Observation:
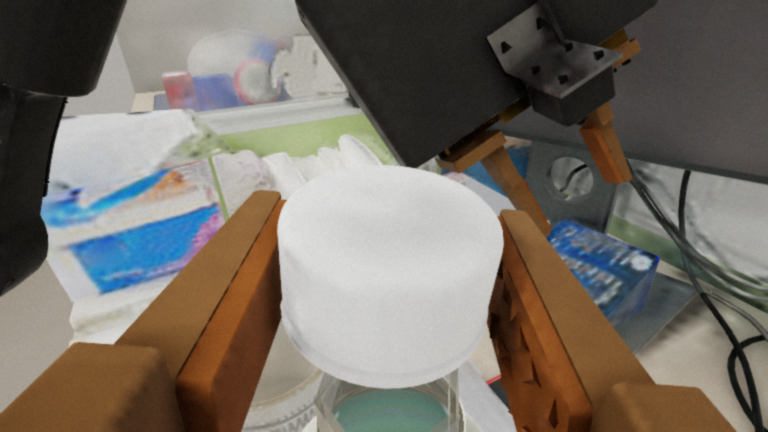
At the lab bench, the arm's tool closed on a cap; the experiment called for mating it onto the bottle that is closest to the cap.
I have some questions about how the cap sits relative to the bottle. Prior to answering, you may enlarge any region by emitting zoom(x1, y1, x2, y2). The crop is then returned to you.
zoom(230, 32, 630, 432)
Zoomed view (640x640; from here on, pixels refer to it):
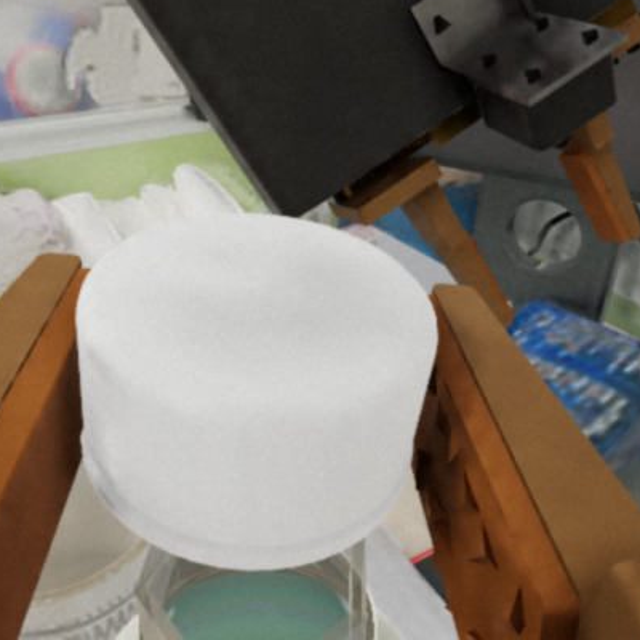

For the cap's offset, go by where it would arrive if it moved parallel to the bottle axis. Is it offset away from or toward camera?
Away

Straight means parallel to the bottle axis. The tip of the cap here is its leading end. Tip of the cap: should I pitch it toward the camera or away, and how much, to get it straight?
Toward, 5°

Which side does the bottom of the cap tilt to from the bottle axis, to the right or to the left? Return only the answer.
left

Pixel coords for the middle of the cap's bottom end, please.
[246, 427]

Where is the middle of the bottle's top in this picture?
[253, 563]

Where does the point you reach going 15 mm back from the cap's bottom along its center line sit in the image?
[258, 296]

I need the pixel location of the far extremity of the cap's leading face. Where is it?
[244, 331]

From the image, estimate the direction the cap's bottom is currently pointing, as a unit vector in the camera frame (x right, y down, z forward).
[-0.07, 0.83, 0.55]

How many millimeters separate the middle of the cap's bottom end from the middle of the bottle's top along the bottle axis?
17 mm

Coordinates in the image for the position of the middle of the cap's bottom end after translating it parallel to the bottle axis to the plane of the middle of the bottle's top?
[251, 551]

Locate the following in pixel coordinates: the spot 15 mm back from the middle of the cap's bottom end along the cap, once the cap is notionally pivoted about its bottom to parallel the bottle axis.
[241, 288]
